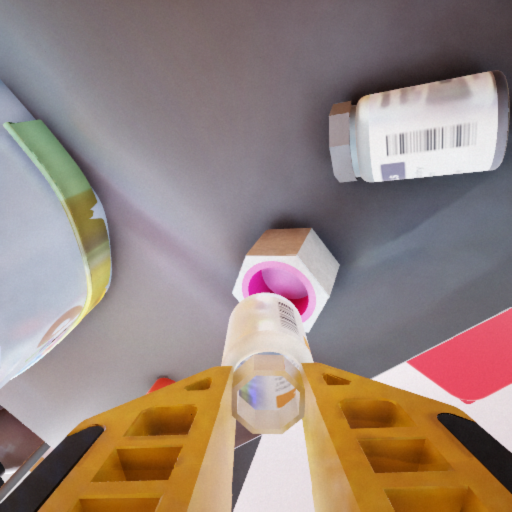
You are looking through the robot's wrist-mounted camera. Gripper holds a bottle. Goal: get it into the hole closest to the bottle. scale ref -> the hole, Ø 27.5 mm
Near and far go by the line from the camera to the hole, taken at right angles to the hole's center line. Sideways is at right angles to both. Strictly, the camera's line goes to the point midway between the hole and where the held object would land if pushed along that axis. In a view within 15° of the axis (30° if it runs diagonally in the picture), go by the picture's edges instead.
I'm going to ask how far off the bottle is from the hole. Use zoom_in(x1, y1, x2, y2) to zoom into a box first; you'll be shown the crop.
zoom_in(120, 180, 390, 450)
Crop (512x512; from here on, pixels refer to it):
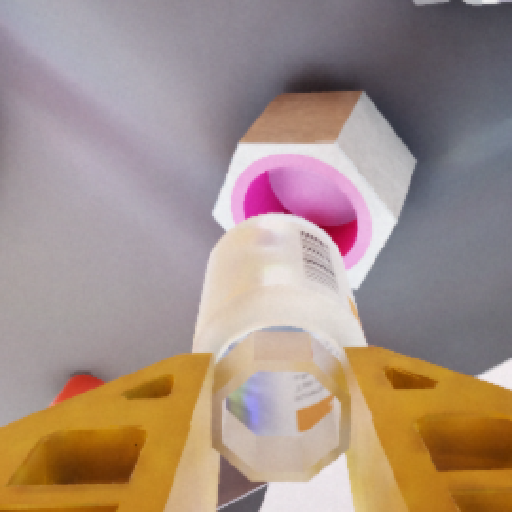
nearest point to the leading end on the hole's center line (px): (252, 305)
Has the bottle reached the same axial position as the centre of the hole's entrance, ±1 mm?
no
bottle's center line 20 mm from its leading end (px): (278, 332)
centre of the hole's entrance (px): (298, 218)
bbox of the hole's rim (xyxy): [243, 166, 357, 267]
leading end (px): (275, 276)
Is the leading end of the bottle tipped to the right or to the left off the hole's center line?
left
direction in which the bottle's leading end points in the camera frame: [0.00, -0.25, 0.97]
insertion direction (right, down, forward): [0.34, -0.45, 0.82]
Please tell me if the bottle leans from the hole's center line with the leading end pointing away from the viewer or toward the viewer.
away
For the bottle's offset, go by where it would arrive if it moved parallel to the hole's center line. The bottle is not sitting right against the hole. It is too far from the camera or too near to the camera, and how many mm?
Too near to the camera, by 10 mm.
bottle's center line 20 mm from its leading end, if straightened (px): (235, 352)
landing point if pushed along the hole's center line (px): (320, 191)
